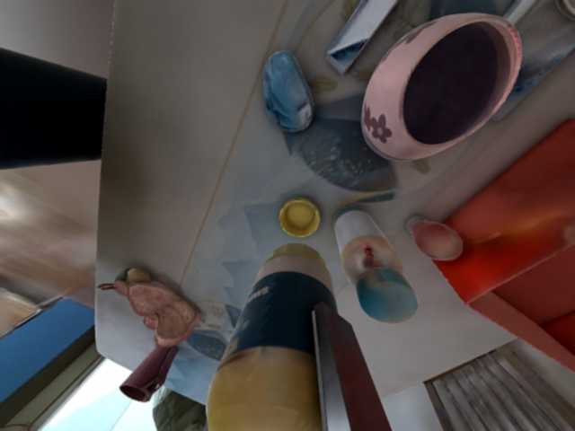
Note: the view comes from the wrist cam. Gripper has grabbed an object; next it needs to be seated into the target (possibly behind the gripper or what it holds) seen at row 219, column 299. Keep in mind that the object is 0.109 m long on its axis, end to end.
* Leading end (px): [296, 267]
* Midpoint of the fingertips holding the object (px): [283, 339]
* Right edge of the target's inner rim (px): [317, 222]
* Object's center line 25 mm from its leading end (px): [293, 287]
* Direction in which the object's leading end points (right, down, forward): [0.12, -0.35, 0.93]
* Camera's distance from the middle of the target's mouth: 26.2 cm
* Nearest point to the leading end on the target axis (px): [290, 267]
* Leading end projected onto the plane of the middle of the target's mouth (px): [302, 219]
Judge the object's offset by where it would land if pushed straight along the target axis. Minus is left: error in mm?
5.6 mm
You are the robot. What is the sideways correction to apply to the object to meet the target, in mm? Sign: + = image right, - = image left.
-5.6 mm
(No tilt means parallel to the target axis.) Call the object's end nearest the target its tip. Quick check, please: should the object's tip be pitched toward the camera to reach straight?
Yes
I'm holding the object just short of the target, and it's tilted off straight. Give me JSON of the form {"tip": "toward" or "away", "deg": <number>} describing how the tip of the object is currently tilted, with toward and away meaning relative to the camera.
{"tip": "away", "deg": 3}
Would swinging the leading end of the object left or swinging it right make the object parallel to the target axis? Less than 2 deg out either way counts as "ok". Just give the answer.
ok
